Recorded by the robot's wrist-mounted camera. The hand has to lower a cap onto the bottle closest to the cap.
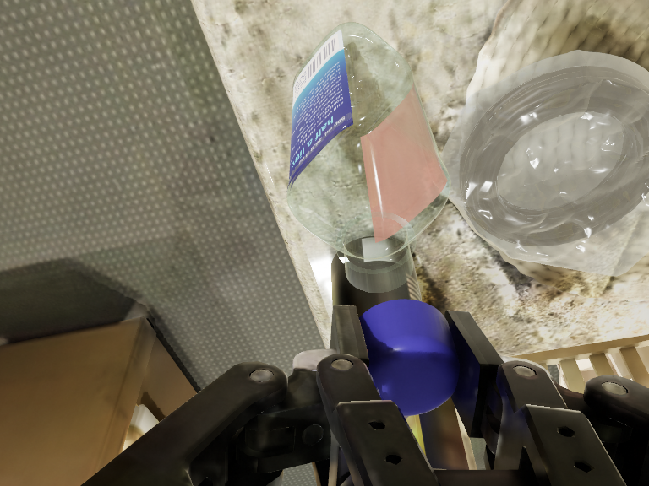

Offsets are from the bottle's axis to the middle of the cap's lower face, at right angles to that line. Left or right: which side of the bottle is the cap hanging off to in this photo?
right

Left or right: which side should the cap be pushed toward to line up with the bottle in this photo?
left

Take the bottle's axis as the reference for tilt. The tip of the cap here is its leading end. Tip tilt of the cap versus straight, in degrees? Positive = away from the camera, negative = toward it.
+9°

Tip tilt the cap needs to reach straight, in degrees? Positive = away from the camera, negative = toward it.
-9°

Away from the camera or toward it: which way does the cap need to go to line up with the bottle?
away

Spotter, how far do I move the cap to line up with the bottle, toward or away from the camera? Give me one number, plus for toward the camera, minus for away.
-5.9 mm

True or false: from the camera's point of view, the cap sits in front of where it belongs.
True
